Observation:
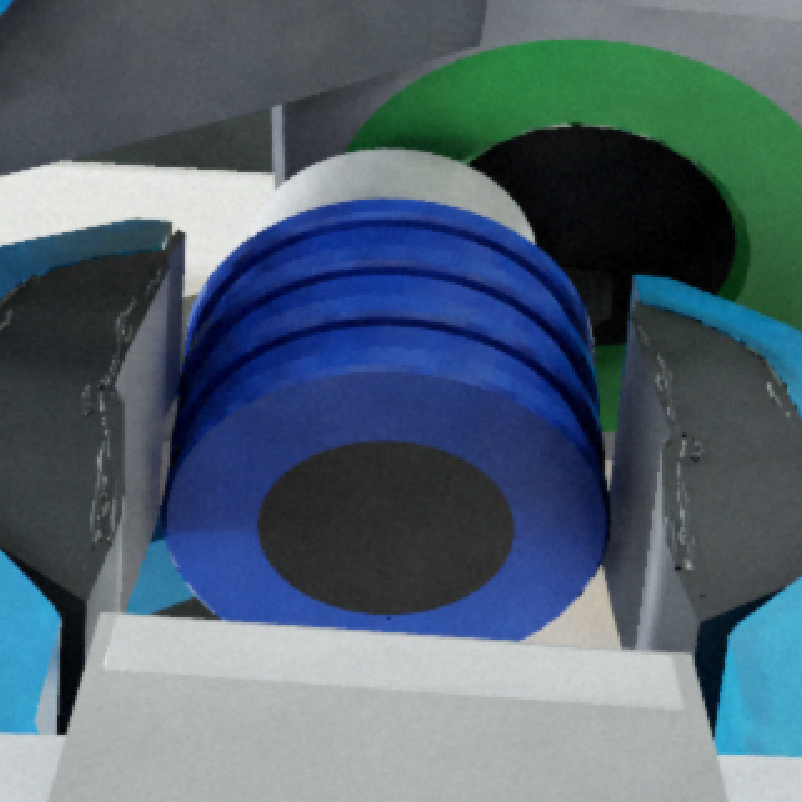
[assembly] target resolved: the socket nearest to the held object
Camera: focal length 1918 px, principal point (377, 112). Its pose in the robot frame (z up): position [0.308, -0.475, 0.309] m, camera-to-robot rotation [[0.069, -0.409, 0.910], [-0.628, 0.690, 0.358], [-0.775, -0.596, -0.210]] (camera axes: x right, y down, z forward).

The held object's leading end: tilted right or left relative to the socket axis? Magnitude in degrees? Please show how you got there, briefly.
Leading end at (391, 259)
30 mm back along its center line: (387, 460)
If it were straight, that would be at (354, 467)
The difference has a component of 31.8 px right
At about 10.25 px/mm, that's 31.8 / 10.25 = 3.1 mm
Its rear end leans asin(3.1 / 30) = 6° that way, so its leading end points left
=> 6° left

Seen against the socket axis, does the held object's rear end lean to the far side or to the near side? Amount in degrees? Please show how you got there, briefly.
Leading end at (391, 259)
30 mm back along its center line: (387, 460)
If it were straight, that would be at (354, 467)
The difference has a component of 9.3 px to the near side
At about 6.82 px/mm, that's 9.3 / 6.82 = 1.4 mm
Its rear end leans asin(1.4 / 30) = 3° that way, so its leading end points to the far side
=> 3° to the near side

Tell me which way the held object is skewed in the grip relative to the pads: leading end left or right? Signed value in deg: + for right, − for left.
-1

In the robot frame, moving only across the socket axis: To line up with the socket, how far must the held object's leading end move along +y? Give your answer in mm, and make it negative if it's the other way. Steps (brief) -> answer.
Move right ≈ 20.8 mm, along [-0.04, -0.57, -0.82]
Move to the far side ≈ -0.6 mm, along [0.25, 0.79, -0.56]
y: 20.8 × -0.57 + -0.6 × 0.79 = -12.3 mm
=> -12.3

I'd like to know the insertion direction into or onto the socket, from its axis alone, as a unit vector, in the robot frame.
[0.97, -0.23, 0.11]

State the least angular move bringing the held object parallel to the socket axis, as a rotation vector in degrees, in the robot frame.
[1, 3, -5]
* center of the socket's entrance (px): (582, 250)
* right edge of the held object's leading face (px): (536, 267)
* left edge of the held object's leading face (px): (245, 251)
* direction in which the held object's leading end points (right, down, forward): [0.02, -0.59, 0.81]
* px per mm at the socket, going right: 9.1
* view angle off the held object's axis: 41°
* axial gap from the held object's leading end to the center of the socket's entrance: 4.6 mm
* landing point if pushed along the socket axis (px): (395, 231)
